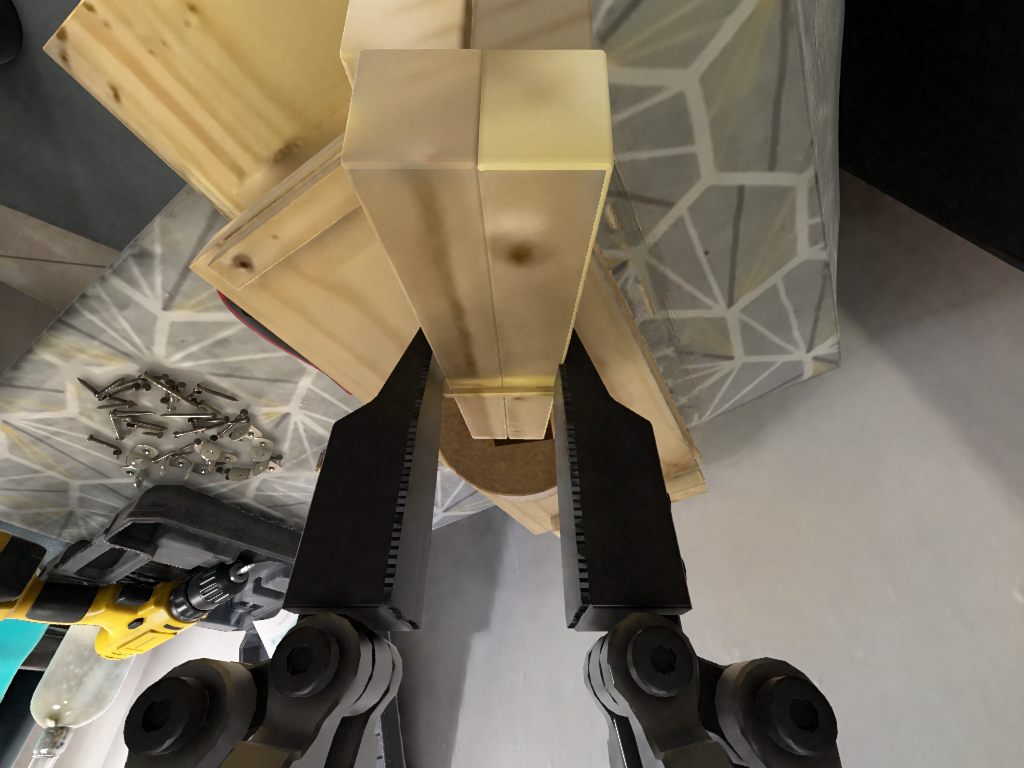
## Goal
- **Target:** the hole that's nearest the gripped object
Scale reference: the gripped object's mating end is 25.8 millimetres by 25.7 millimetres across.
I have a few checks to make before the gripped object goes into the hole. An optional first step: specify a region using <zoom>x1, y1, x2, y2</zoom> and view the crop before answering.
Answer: <zoom>380, 250, 650, 520</zoom>
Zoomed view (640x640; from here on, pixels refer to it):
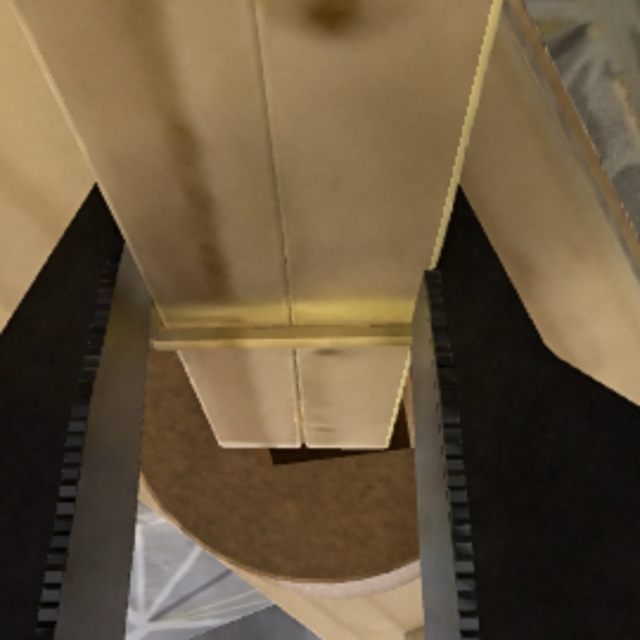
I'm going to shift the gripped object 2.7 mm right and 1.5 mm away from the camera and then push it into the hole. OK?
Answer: No. Tilt the gripped object's back end 3.8 degrees left, pivoting on its leading end. Roll it 7.4 degrees counterclockwise, as seen from its back end. Then make that move, and guide it straight in.
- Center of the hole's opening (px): (320, 371)
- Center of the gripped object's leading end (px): (297, 358)
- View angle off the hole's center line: 15.3 degrees
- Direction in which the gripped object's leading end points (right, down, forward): [0.01, 0.32, 0.95]
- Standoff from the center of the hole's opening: 15.6 mm
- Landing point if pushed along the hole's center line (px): (306, 385)
